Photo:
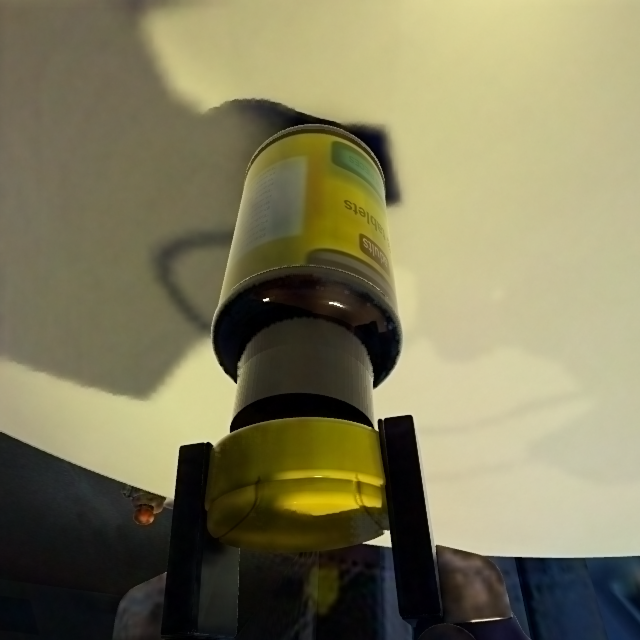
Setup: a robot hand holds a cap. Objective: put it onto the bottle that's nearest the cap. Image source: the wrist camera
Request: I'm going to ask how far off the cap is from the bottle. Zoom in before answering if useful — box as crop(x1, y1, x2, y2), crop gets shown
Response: crop(140, 280, 440, 580)
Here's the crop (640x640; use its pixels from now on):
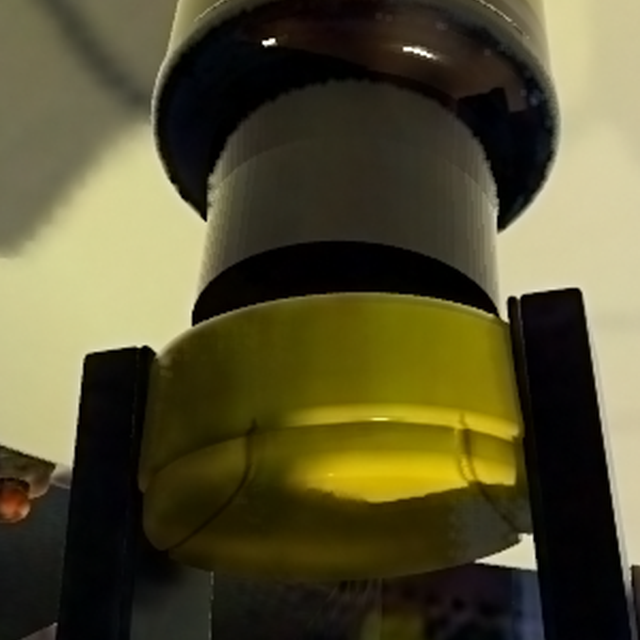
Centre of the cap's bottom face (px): (343, 377)
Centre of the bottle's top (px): (346, 336)
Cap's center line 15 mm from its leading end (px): (349, 524)
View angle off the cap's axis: 68°
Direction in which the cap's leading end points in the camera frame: [-0.06, -0.81, 0.59]
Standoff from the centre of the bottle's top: 3.7 mm
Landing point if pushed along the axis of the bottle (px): (345, 346)
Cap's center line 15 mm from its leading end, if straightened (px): (335, 516)
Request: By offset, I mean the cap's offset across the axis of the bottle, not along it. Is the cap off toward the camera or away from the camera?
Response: away from the camera
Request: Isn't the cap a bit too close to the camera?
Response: No
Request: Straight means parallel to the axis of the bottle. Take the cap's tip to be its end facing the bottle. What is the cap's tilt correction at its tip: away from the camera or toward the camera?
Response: The tip needs 8° away from the camera.
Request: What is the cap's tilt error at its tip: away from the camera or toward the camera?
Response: The tip is off by 8° toward the camera.
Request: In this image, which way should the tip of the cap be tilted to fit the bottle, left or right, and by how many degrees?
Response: Right, 5 degrees
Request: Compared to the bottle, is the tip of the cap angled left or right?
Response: Left.
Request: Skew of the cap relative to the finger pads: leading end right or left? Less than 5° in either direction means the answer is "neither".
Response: neither
